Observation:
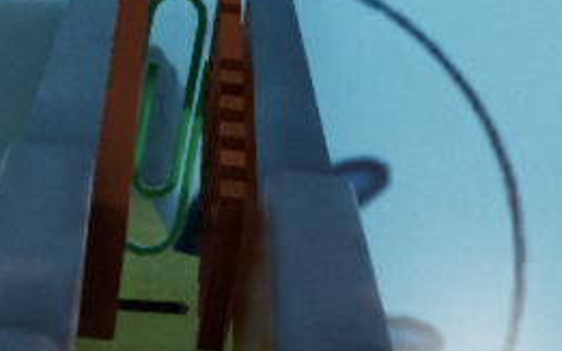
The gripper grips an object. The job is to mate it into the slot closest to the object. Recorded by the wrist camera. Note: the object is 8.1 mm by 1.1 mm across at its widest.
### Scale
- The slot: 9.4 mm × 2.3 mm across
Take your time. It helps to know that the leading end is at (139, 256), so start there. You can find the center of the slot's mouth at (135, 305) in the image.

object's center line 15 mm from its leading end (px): (164, 121)
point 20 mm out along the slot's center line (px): (151, 116)
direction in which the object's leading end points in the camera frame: [-0.17, 0.97, 0.15]
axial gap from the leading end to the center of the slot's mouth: 1.5 mm
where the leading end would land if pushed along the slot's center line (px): (138, 269)
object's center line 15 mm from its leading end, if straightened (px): (151, 121)

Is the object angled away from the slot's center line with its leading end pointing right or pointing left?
left

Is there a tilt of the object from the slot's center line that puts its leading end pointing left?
yes

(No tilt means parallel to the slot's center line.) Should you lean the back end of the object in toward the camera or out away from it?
toward

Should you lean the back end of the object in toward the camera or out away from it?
toward

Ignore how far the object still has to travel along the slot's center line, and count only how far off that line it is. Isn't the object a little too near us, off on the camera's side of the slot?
No

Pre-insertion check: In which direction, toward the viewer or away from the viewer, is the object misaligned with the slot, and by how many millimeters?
Away from the viewer, 8.3 mm

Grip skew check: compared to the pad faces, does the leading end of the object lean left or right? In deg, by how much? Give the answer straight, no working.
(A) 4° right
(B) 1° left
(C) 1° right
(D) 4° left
D
